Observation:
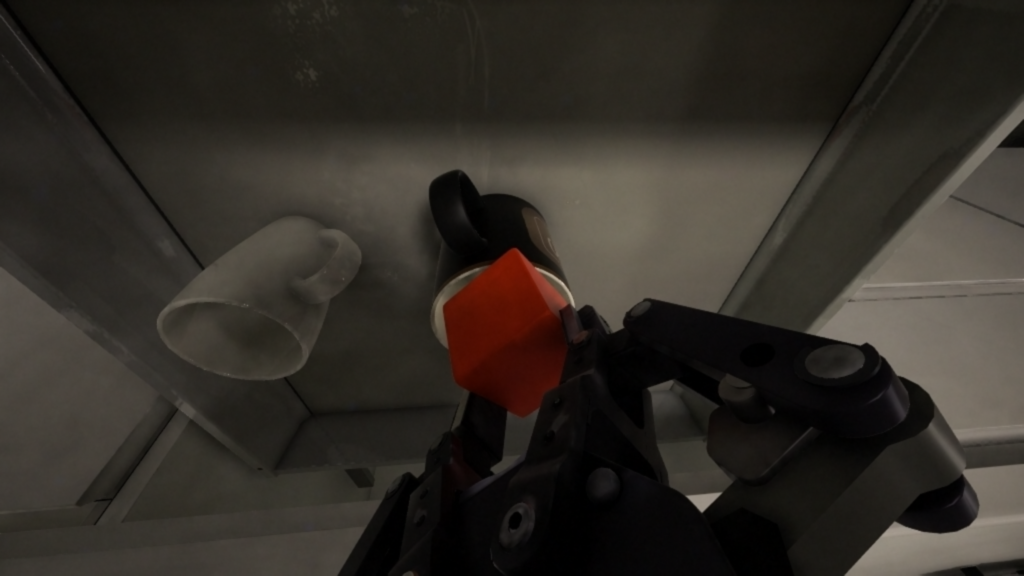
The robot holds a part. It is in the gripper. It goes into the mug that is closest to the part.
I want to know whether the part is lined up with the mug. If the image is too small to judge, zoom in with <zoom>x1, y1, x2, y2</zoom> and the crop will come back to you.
<zoom>290, 0, 710, 420</zoom>
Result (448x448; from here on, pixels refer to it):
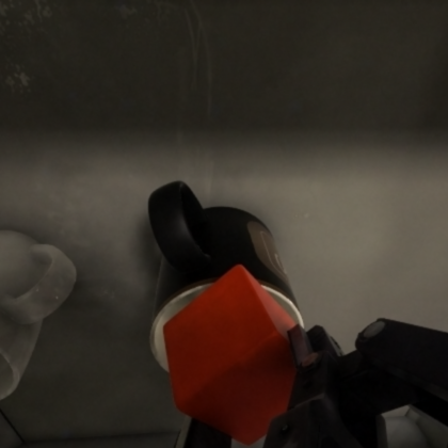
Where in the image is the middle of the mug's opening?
(228, 342)
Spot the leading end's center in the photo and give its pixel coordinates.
(230, 321)
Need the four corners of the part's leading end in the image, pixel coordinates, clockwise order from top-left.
(160, 325), (238, 261), (292, 318), (223, 369)
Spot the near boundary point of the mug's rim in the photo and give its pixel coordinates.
(222, 284)
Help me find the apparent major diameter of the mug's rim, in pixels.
146 px
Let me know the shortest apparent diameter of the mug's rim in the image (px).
101 px
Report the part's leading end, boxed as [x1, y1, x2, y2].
[160, 261, 292, 369]
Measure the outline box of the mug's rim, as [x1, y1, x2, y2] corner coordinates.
[154, 284, 299, 386]
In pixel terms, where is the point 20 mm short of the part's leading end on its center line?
(241, 348)
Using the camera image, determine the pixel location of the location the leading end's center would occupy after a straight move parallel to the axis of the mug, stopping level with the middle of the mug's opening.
(228, 305)
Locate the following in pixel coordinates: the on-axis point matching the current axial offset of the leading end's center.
(229, 358)
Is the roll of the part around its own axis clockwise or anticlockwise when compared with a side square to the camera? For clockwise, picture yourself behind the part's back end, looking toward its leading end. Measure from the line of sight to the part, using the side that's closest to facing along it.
anticlockwise
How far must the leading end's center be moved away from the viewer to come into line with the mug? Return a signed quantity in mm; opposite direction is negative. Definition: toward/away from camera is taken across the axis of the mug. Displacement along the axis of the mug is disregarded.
28.7
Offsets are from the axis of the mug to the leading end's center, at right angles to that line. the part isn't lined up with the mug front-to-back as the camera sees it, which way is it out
forward, toward the camera
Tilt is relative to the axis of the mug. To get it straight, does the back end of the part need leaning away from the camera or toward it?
Away from the camera
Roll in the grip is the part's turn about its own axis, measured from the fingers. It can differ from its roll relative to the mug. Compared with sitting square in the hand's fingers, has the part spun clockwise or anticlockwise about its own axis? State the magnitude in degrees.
clockwise, 1.3°
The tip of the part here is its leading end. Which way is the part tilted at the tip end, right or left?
Left
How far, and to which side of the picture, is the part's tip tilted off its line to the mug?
10.6° to the left
